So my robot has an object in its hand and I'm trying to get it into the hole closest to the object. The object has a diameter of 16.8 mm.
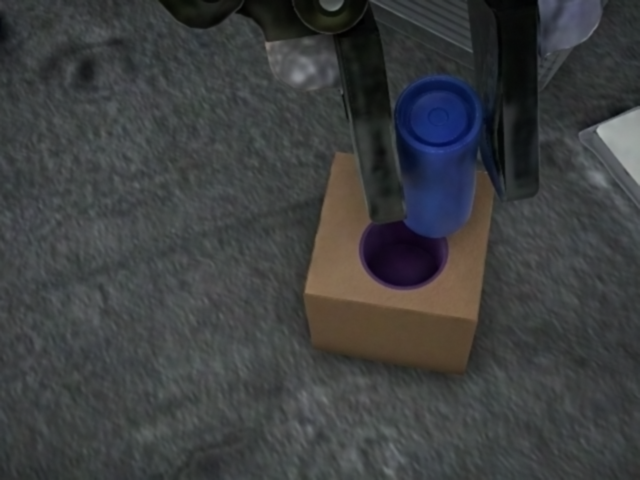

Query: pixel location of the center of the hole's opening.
(403, 249)
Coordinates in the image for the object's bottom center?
(435, 203)
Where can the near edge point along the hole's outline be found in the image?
(400, 286)
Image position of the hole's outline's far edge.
(406, 213)
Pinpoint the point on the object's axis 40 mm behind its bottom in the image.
(438, 124)
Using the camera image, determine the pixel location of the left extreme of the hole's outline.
(363, 246)
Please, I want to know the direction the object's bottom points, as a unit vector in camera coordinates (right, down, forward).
[0.10, 0.33, 0.94]
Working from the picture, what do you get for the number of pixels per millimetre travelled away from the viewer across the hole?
3.8
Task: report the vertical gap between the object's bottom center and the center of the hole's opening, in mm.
14.1 mm
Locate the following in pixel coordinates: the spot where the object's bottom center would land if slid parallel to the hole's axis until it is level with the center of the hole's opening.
(431, 232)
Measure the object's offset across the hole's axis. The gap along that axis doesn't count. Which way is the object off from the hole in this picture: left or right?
right
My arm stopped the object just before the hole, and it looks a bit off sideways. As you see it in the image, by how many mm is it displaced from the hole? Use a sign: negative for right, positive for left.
-6.4 mm
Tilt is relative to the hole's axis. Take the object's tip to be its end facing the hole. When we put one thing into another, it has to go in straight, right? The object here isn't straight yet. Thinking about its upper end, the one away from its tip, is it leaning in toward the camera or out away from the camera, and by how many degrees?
In toward the camera, 7.7 degrees.
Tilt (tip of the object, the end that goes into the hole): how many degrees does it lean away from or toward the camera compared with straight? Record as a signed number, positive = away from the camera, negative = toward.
7.7°
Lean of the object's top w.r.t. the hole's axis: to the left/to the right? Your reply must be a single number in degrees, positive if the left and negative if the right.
+1.7
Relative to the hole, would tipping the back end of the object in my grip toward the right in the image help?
Yes
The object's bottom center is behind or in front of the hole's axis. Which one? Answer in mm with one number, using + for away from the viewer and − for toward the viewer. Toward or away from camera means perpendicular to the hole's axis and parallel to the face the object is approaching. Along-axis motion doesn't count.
+5.2
